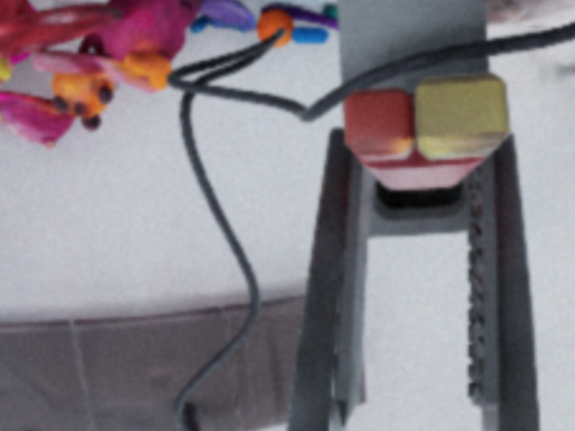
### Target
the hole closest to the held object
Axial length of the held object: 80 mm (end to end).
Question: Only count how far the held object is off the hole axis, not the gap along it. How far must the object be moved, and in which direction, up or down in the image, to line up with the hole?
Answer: 6.8 mm down
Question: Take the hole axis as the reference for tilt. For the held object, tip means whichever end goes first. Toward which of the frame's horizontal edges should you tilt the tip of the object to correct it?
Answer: Toward the top edge
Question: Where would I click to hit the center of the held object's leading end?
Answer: (421, 167)
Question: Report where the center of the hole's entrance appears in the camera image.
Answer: (418, 193)
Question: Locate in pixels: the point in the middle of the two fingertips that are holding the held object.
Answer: (421, 158)
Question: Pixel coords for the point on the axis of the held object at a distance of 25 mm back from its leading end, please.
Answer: (421, 157)
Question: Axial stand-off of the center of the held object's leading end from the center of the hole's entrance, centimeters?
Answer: Hard to tell from nearly end-on: about 0.10 to 1.70 cm. A look from the side would help.
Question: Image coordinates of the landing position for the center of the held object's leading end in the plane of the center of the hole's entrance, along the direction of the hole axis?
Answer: (421, 166)
